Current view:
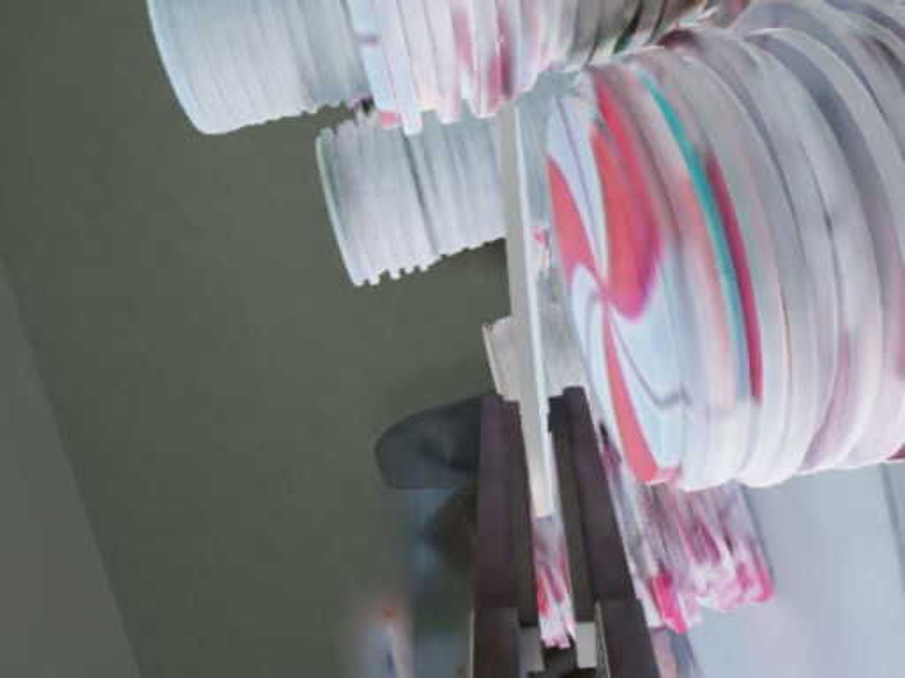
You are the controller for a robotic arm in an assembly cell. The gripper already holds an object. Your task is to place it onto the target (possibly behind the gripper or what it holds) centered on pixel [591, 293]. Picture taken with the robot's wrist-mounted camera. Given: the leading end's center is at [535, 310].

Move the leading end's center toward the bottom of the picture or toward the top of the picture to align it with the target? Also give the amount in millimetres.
up, 1 mm
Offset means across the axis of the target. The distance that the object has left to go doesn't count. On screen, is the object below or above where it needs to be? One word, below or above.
below
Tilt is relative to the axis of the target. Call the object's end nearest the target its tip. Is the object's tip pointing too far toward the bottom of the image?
Yes
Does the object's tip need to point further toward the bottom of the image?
No
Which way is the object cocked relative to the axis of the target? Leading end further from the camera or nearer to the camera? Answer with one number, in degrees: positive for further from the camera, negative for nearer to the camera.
-8
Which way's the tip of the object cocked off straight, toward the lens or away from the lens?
Toward
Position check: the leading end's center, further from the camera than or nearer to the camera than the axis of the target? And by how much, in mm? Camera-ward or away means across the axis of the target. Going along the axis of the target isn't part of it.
Unclear from this view: somewhere between 12 mm nearer and 2 mm nearer. A closer look or another angle would help.
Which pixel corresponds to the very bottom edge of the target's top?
[637, 483]
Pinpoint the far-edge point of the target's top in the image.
[563, 301]
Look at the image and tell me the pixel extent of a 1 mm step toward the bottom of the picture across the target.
3.9
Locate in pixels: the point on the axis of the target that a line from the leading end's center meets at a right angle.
[531, 308]
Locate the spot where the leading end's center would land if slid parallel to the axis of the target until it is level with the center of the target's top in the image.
[598, 295]
